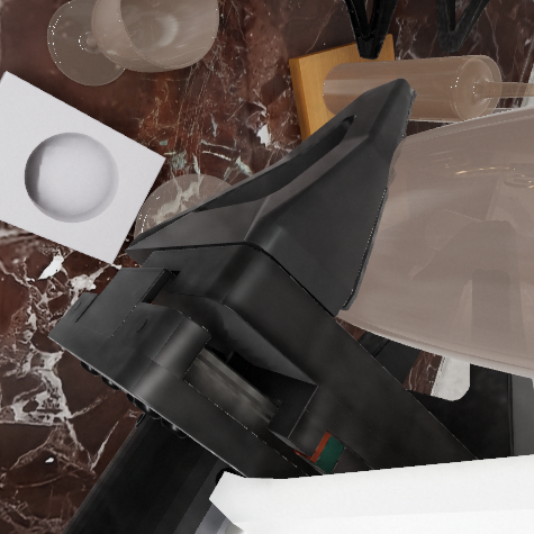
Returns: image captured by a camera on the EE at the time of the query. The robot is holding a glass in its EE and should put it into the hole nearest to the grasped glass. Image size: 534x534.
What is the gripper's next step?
Tilt the glass's back end 14.3° toward the bottom of the picture, pivoting on its leading end. Shift the glass 34 mm to the left and 6 mm toward the top of the picture. Then push it straight in.
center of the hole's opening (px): (73, 178)
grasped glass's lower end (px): (198, 239)
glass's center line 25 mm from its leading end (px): (216, 239)
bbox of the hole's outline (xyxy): [24, 132, 118, 222]
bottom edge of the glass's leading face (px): (206, 302)
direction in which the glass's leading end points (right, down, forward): [-0.45, -0.02, 0.89]
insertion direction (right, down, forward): [-0.45, -0.26, 0.85]
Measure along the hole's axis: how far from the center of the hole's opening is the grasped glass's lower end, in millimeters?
Unclear when looking along the axis: about 175 to 220 mm. A look from the side would help.
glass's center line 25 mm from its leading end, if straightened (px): (216, 252)
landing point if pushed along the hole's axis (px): (116, 182)
